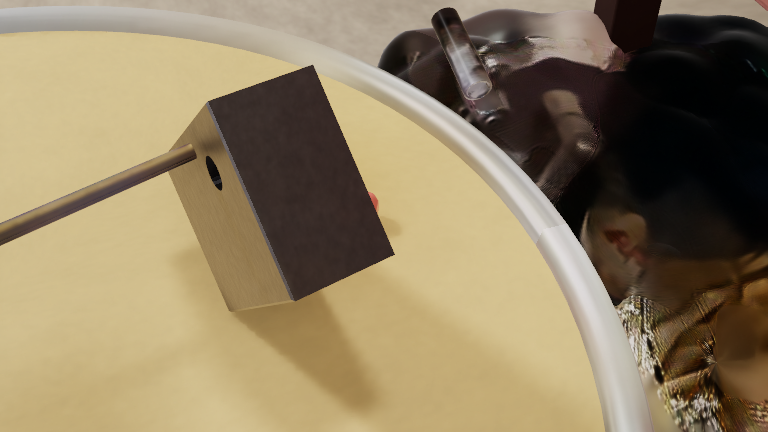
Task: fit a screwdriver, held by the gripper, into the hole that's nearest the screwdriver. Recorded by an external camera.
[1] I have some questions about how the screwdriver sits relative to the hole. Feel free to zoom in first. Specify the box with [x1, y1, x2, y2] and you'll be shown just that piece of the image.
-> [70, 30, 270, 230]
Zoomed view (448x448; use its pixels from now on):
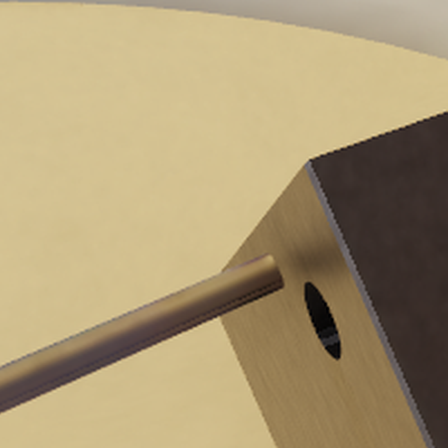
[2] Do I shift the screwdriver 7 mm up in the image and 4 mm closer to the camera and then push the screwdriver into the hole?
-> No. That move goes the wrong way. Tilt the screwdriver's rear end 3° up in the image, pivoting on its leading end. Move the screwdriver 7 mm down in the image and 4 mm closer to the camera. Then slide it straight in.
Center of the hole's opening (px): (322, 320)
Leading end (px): (275, 270)
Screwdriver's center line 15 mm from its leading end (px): (141, 328)
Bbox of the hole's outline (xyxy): [303, 281, 341, 359]
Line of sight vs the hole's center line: 75°
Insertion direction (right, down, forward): [0.83, -0.37, 0.41]
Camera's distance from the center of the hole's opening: 20.8 cm
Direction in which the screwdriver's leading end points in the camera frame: [0.83, -0.42, 0.37]
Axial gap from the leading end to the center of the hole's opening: 2 mm
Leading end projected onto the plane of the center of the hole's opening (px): (288, 265)
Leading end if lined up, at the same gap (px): (308, 326)
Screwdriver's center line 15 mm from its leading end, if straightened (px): (138, 321)
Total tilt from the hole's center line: 3°
